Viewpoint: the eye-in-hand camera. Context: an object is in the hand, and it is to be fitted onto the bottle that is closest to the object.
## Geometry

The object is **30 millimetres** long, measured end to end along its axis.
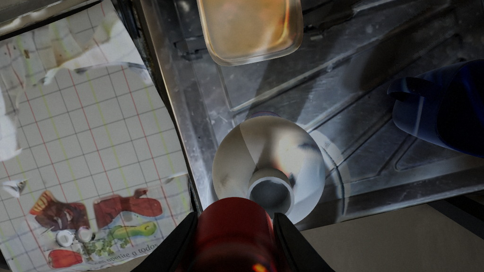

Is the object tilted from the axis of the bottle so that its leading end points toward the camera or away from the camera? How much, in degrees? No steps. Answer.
Toward, 5°
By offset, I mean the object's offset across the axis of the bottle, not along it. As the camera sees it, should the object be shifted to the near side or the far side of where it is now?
the near side
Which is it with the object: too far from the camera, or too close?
Too far from the camera, 2.0 mm.
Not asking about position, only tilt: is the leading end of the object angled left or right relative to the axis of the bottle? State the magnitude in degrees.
Left, 5°
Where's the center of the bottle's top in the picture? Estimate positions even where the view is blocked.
(270, 199)
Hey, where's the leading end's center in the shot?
(234, 230)
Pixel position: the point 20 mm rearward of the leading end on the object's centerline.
(233, 270)
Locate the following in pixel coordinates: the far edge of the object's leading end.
(233, 263)
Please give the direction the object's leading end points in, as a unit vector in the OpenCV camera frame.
[-0.01, -0.22, 0.97]
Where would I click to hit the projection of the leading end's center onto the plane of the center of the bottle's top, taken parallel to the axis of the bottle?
(240, 201)
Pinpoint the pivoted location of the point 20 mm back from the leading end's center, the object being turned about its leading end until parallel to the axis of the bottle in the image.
(227, 264)
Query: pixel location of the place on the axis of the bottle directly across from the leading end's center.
(272, 228)
